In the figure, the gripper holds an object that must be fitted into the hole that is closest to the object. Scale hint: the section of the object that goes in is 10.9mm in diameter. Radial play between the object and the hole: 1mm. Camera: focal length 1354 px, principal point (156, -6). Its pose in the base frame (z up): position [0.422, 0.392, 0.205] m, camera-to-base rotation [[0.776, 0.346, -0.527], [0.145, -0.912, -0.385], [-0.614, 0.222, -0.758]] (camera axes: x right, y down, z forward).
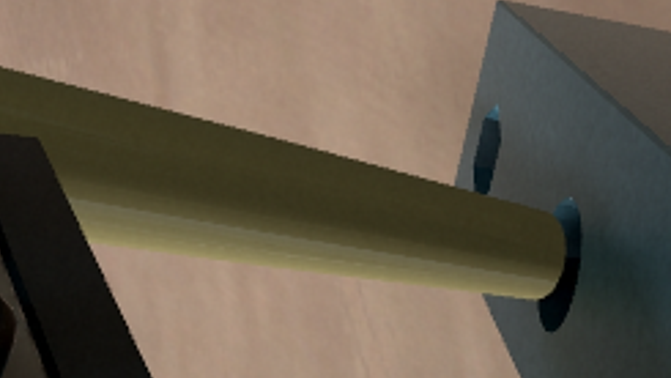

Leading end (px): (537, 255)
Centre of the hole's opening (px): (558, 264)
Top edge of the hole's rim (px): (568, 196)
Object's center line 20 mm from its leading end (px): (356, 219)
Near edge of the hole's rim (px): (579, 268)
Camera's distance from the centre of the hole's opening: 13.8 cm
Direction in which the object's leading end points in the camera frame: [0.92, 0.22, 0.31]
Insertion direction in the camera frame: [0.98, 0.19, -0.03]
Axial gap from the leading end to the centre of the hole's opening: 1.6 mm
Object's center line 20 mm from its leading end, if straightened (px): (334, 215)
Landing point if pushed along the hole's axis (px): (553, 258)

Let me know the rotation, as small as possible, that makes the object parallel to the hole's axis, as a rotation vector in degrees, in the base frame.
[5, -17, 9]

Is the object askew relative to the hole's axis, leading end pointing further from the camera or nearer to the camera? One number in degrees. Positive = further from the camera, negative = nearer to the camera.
+20

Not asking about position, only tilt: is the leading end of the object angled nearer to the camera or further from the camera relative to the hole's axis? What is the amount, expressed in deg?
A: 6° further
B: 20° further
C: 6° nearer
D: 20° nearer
B

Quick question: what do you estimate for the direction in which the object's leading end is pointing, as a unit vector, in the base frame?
[0.63, -0.19, -0.75]

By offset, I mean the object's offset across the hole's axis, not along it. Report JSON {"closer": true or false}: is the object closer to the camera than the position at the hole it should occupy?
{"closer": false}

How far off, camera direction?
1.9 mm too far from the camera.
